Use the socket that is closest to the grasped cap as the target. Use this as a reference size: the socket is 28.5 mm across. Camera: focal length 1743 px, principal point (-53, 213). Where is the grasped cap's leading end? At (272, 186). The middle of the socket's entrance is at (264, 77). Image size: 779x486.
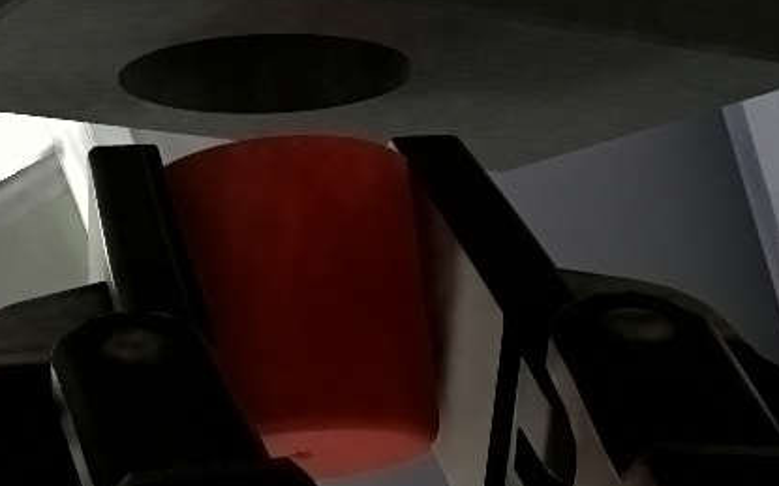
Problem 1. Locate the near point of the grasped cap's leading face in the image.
(269, 135)
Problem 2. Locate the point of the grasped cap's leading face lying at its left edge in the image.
(135, 200)
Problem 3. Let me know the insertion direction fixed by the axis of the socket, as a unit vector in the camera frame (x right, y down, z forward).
[0.02, -0.98, 0.20]
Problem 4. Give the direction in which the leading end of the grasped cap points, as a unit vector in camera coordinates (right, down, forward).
[-0.04, -0.94, 0.35]
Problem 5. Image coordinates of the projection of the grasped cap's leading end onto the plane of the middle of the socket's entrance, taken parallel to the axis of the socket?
(269, 76)
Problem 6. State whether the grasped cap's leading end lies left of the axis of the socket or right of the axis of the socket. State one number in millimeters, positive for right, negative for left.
0.5
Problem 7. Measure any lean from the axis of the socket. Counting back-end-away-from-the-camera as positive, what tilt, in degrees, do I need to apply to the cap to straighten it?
8.4 degrees
